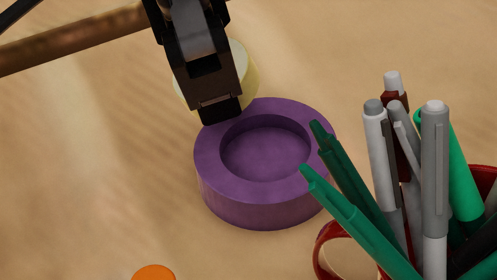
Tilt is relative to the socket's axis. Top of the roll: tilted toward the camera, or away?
Toward

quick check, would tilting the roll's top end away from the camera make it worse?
no

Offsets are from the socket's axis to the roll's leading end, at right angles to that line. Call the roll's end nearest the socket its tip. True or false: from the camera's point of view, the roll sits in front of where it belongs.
False

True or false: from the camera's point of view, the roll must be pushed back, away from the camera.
False

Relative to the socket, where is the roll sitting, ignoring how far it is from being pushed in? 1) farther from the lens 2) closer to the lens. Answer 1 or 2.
1

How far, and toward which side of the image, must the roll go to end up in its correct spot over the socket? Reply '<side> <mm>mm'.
right 20mm

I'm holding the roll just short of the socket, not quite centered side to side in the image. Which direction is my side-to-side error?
Leftward.

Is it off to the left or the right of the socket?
left

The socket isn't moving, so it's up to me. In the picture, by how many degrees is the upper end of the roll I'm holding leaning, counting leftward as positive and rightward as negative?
17.4°

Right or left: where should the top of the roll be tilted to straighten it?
right

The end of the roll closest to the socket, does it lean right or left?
It leans right.
